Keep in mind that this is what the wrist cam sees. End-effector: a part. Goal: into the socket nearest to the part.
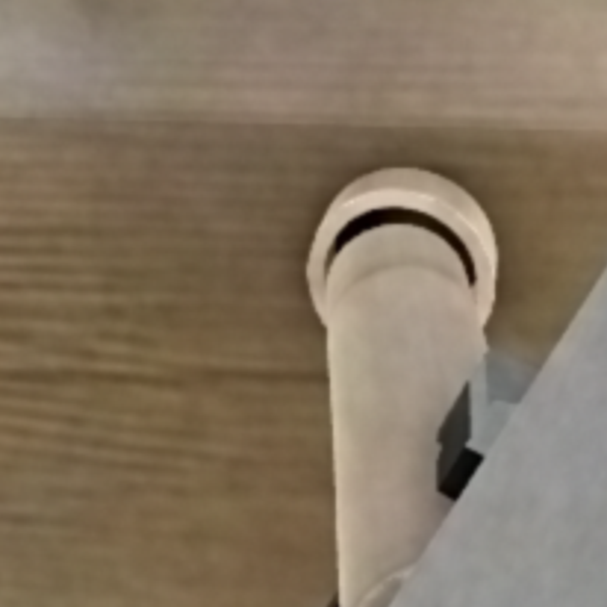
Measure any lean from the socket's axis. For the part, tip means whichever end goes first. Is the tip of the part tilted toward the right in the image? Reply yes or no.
no
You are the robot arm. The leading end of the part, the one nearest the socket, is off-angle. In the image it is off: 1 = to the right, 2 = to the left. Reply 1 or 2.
2
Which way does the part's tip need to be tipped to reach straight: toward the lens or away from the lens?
Away from the lens, by 2.3°.
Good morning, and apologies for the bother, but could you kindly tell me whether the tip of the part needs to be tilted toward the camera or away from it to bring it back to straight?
Away
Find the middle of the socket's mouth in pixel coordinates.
(399, 280)
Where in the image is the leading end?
(396, 287)
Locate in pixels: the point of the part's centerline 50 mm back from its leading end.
(421, 450)
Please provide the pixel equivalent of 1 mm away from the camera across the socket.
4.4
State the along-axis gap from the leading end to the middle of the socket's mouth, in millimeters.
8 mm
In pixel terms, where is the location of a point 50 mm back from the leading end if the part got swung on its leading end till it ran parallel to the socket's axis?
(361, 424)
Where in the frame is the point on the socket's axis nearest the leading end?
(395, 296)
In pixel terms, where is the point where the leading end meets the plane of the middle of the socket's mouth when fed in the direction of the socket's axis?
(400, 271)
